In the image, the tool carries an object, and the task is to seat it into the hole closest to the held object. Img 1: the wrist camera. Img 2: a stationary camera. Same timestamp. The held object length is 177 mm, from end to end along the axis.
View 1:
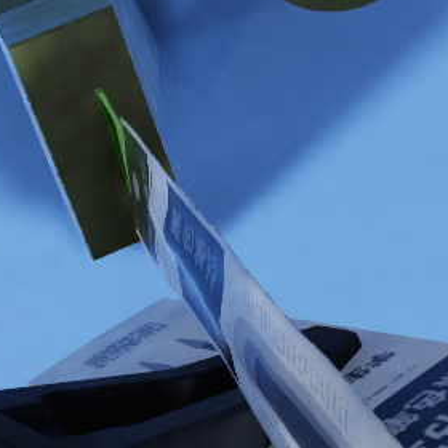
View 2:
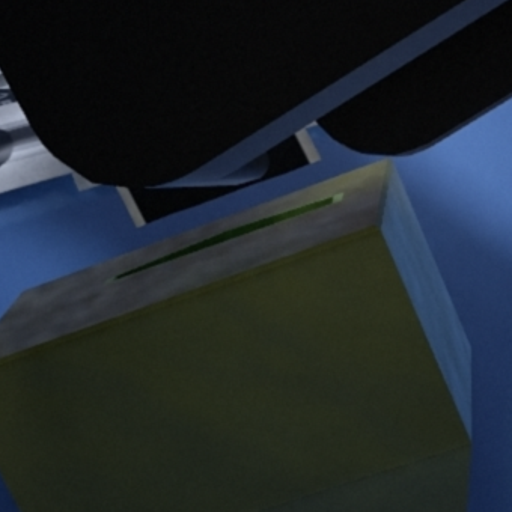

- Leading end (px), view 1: [128, 175]
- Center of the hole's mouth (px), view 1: [125, 152]
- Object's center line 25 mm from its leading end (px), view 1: [155, 212]
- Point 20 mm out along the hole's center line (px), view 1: [148, 183]
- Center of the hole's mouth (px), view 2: [223, 237]
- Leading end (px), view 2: [226, 194]
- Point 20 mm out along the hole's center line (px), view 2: [151, 81]
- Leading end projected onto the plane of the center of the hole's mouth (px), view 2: [243, 233]
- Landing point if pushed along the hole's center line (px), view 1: [123, 167]

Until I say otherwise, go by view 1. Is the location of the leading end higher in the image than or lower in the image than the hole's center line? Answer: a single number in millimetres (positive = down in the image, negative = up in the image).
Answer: 3

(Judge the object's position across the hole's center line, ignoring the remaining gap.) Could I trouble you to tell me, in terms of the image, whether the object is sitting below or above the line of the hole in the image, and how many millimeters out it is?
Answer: Below, 3 mm

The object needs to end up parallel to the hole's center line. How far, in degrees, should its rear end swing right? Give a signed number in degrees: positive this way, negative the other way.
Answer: 1

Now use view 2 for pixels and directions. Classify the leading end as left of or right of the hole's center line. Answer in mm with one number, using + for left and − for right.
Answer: -2
